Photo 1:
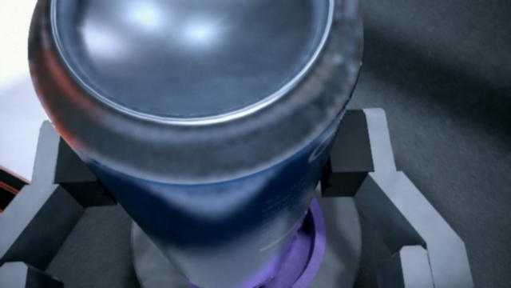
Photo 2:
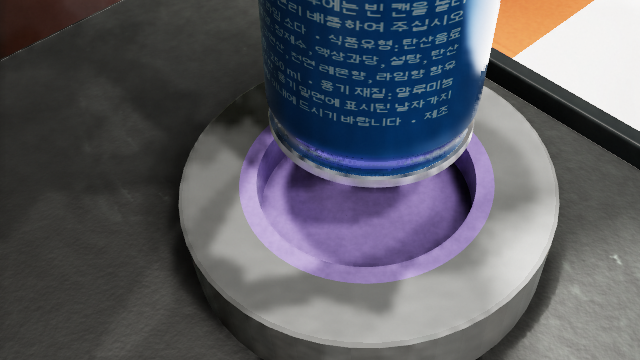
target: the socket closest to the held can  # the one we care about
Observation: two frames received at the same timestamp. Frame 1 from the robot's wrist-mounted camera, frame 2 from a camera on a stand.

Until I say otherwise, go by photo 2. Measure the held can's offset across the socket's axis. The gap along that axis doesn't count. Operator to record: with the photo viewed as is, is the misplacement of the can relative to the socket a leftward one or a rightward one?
Rightward
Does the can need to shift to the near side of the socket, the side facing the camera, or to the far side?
near
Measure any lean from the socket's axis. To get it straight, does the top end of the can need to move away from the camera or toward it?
Toward
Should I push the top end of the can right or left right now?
Left
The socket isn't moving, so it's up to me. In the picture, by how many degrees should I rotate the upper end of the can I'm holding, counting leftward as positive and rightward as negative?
3°
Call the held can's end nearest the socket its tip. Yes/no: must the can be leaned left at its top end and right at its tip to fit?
yes
